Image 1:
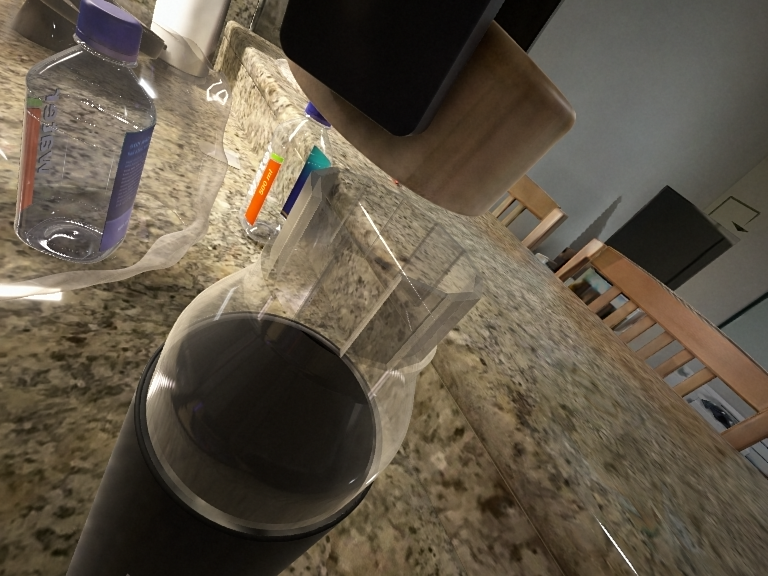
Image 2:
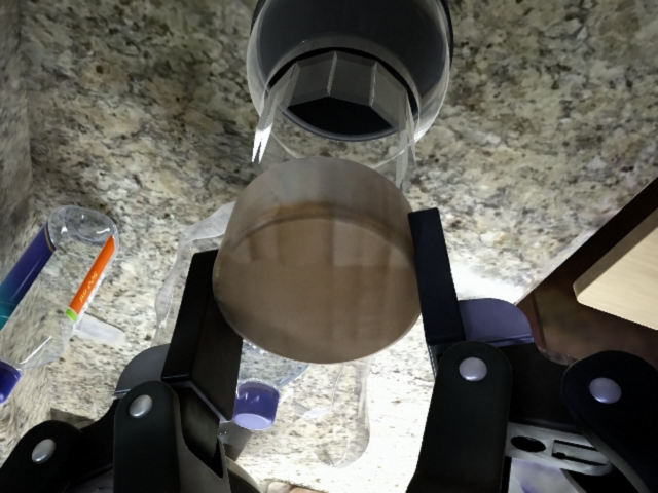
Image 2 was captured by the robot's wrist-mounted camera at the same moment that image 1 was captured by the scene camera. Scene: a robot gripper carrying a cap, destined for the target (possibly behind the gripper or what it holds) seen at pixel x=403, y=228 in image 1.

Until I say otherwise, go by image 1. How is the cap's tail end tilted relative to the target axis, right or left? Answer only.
Right
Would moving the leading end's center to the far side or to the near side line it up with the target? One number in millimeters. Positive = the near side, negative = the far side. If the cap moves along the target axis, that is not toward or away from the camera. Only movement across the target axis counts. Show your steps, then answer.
Image 1: leading end at x=397, y=131, target at x=403, y=228
Image 2: leading end at x=323, y=238, target at x=332, y=164
Let g be the gap along the axis, d the offset away from image 1's camera, and s the offset to the right in image 1
s ≈ -12.0 mm
In image 1 it looks 15.1 mm out along the axis: 0.95 g + 0.32 d + 0.03 s = 15.1
In image 2 it looks 0.8 mm across the axis (right is positive): -0.84 d - 0.55 s = 0.8
Solving: g = 13.9 mm, d = 6.9 mm
Final answer: 6.9
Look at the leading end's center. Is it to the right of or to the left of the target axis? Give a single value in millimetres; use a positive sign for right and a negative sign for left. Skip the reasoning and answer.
-12.0
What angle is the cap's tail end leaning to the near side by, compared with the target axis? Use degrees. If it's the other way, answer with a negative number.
6
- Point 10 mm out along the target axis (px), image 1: x=431, y=188
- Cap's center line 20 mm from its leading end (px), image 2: x=319, y=290
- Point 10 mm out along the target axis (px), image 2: x=328, y=188
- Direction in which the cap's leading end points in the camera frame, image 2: [0.04, -0.62, 0.78]
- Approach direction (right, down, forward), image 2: [0.10, -0.71, 0.70]
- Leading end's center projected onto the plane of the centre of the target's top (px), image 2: x=328, y=204
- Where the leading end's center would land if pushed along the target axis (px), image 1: x=362, y=188
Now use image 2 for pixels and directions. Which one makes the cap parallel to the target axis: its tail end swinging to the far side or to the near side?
Far side
